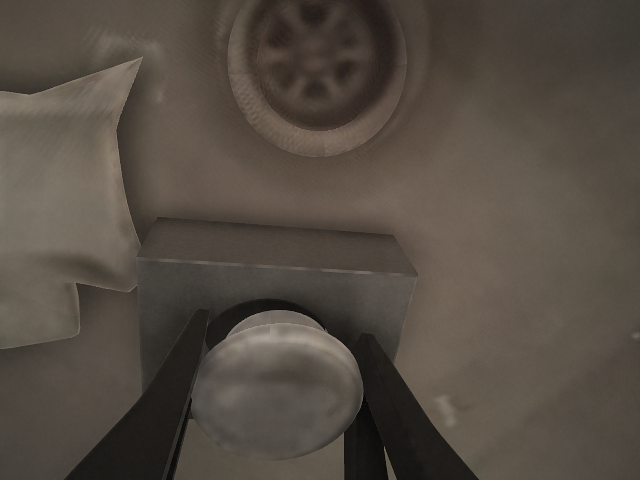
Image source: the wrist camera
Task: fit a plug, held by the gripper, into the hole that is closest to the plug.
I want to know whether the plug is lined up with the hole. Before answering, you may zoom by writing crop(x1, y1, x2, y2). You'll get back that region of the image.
crop(150, 220, 400, 470)
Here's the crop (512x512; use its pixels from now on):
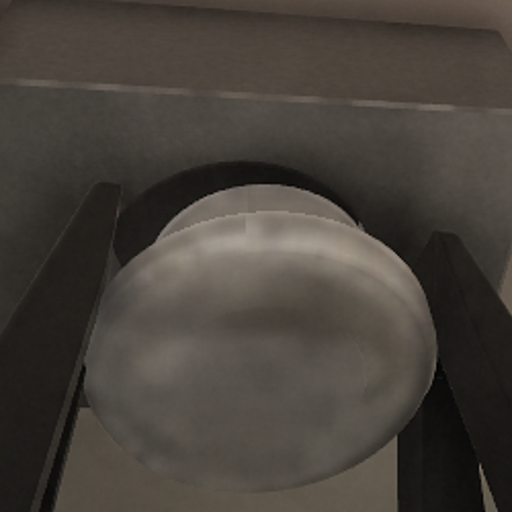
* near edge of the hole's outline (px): (232, 160)
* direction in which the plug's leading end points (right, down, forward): [-0.11, -0.45, 0.88]
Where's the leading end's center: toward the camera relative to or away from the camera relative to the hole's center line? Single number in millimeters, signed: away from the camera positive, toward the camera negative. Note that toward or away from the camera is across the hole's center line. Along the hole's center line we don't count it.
-3
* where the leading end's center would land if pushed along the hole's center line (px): (259, 256)
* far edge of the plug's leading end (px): (262, 358)
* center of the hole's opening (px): (237, 273)
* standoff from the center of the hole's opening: 4 mm
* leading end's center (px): (260, 275)
